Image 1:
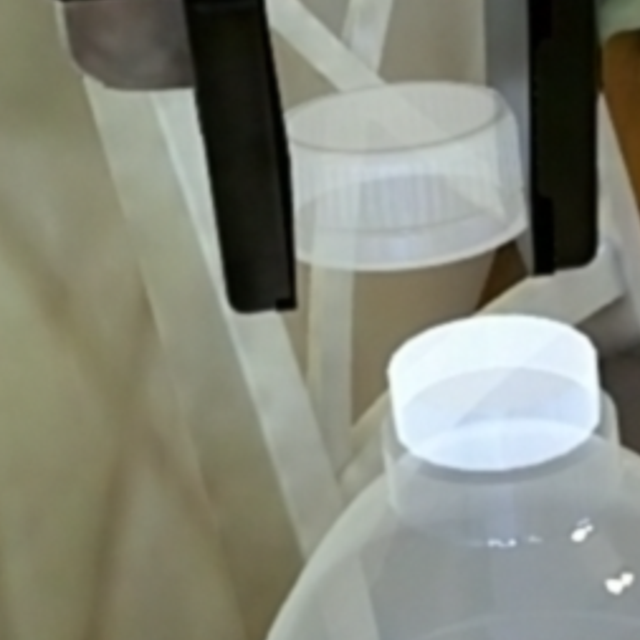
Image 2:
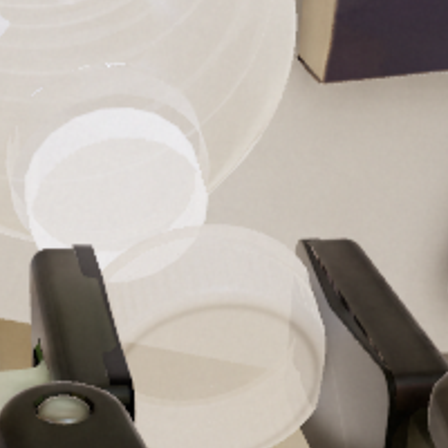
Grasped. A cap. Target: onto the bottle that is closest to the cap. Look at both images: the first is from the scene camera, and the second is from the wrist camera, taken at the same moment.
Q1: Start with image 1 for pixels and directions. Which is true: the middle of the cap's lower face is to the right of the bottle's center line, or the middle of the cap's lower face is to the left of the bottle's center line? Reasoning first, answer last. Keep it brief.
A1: Leading end at (402, 218), bottle at (491, 359)
Gap along the axis ≈ 15.3 mm
Pushed straight on, it lands at (418, 350)
Its miss has a component of 71.2 px left
Scale that way ≈ 9.39 px/mm
Offset = 71.2 / 9.39 = 7.6 mm
=> Left

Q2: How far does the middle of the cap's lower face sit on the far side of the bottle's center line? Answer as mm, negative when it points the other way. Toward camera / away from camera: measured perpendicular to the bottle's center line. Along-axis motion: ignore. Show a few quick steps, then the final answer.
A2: Image 1: leading end at (402, 218), bottle at (491, 359)
Image 2: leading end at (195, 320), bottle at (118, 213)
Let g be the gap along the axis, d the offset away from image 1's camera, and s the offset to the right in image 1
s ≈ -7.6 mm
In image 1 it looks 15.3 mm out along the axis: 0.89 g + 0.45 d + 0.01 s = 15.3
In image 2 it looks 14.2 mm out along the axis: 0.59 g + 0.75 d - 0.29 s = 14.2
Solving: g = 15.3 mm, d = 4.0 mm
=> 4.0
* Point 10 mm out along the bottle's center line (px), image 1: (481, 272)
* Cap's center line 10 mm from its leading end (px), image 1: (393, 128)
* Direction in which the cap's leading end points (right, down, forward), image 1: [0.10, 0.96, 0.24]
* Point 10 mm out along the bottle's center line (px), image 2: (130, 263)
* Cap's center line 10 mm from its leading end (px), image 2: (210, 378)
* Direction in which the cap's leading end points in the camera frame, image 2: [-0.06, -0.65, 0.75]
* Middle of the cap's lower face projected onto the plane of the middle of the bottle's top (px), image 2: (173, 242)

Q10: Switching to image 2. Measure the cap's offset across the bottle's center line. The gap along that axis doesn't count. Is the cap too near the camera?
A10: No
